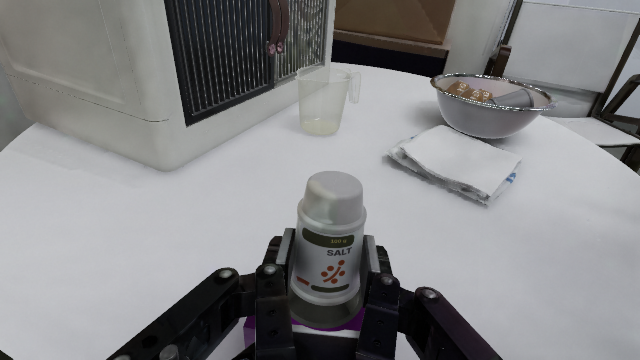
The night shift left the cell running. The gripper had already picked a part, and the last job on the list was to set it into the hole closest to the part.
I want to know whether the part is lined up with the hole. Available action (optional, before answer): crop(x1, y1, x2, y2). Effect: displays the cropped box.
crop(190, 140, 410, 360)
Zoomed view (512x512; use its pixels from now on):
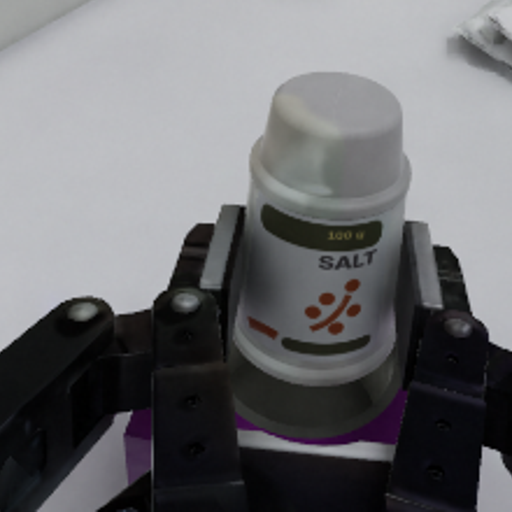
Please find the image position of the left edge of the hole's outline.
[215, 329]
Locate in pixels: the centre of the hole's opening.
[305, 342]
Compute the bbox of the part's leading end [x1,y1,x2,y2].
[228, 265, 395, 388]
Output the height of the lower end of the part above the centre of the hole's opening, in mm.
9.3 mm
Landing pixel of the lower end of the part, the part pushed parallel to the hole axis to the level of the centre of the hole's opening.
[309, 343]
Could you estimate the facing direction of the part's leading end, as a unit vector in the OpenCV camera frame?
[-0.08, 0.89, 0.45]
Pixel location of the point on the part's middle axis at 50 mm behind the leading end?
[330, 161]
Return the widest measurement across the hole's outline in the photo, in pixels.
182 px
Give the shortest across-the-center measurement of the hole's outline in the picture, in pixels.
152 px
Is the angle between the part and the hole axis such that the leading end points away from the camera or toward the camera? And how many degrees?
toward, 7°
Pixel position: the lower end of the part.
[312, 320]
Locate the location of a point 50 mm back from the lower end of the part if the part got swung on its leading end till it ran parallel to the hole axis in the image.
[331, 176]
